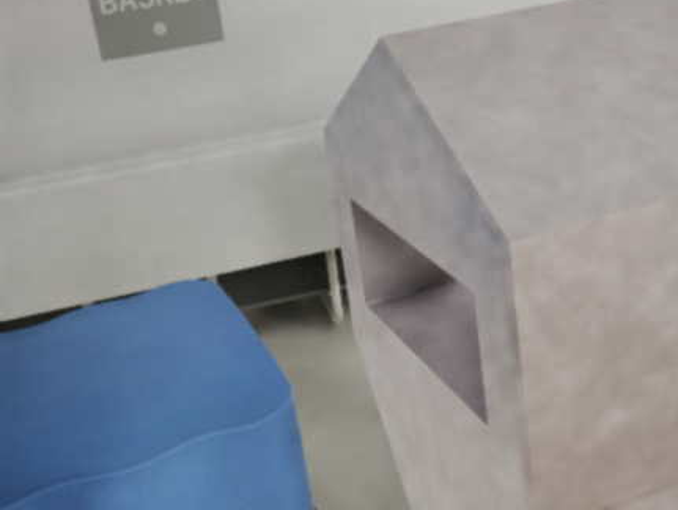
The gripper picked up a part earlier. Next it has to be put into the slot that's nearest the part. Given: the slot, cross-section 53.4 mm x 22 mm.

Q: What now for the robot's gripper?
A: Shift the part 8 mm toward the top of the picture and 18 mm to the far side. Then guide it straight in.
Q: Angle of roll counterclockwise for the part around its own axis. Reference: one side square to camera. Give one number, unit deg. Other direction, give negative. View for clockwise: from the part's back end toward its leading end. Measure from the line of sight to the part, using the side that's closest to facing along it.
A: -27.8
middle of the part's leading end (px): x=267, y=392
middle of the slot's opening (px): x=411, y=300
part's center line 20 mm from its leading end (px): x=128, y=439
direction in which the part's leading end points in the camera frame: [0.91, -0.26, 0.32]
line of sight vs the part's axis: 81.1°
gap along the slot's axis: 30 mm
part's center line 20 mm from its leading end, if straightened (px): x=127, y=434
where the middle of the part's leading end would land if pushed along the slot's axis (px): x=459, y=335
